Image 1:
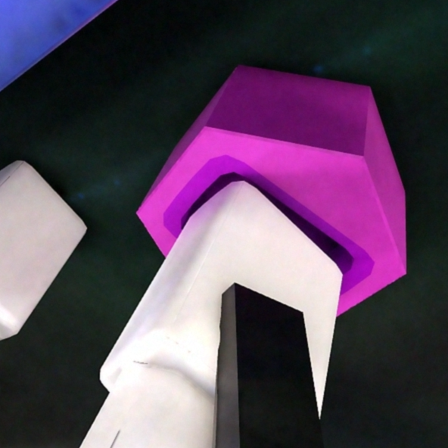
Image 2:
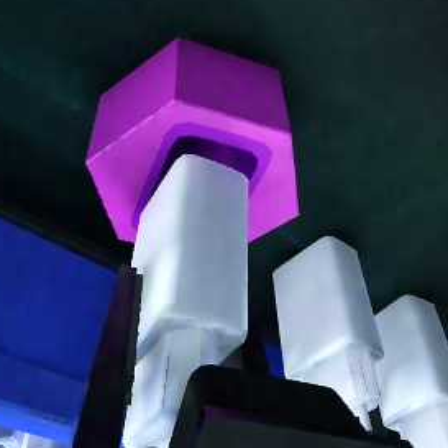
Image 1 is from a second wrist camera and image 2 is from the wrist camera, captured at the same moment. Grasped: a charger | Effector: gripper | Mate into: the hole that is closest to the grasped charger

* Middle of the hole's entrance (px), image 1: (264, 243)
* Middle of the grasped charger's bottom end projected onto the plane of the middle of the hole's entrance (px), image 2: (192, 191)
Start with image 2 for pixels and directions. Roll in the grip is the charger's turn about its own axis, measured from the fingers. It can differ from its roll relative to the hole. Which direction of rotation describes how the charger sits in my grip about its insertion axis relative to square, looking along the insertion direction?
Clockwise
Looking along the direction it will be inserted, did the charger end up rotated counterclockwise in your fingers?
No
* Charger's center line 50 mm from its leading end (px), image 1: (208, 402)
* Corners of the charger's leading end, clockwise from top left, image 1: (182, 220), (241, 170), (351, 275), (284, 312)
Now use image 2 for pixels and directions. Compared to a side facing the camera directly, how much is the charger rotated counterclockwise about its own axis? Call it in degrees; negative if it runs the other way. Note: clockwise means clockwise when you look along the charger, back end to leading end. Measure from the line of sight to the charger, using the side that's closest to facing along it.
-21.0
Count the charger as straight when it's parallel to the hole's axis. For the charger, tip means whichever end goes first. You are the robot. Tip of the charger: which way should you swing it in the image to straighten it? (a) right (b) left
b
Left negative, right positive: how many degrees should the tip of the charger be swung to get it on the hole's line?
-3.9°
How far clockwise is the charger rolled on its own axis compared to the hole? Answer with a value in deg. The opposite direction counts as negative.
6.2
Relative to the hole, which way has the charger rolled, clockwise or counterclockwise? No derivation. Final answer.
Clockwise
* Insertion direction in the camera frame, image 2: [-0.05, -0.65, 0.76]
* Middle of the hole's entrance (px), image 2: (198, 191)
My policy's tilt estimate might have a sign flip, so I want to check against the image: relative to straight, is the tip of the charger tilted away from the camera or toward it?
The tip is tilted toward the camera.
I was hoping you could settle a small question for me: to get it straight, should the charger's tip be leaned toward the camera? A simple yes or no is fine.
No
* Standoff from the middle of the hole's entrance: 3.6 mm
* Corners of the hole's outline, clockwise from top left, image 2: (177, 130), (264, 154), (215, 241), (138, 224)
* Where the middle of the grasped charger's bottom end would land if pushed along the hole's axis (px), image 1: (267, 238)
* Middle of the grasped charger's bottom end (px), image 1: (264, 247)
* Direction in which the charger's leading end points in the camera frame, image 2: [0.02, -0.69, 0.72]
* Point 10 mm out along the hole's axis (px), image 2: (198, 213)
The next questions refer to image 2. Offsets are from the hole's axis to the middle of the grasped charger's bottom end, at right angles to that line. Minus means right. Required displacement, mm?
-2.0 mm
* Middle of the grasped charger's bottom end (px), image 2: (192, 198)
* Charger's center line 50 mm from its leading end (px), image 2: (176, 341)
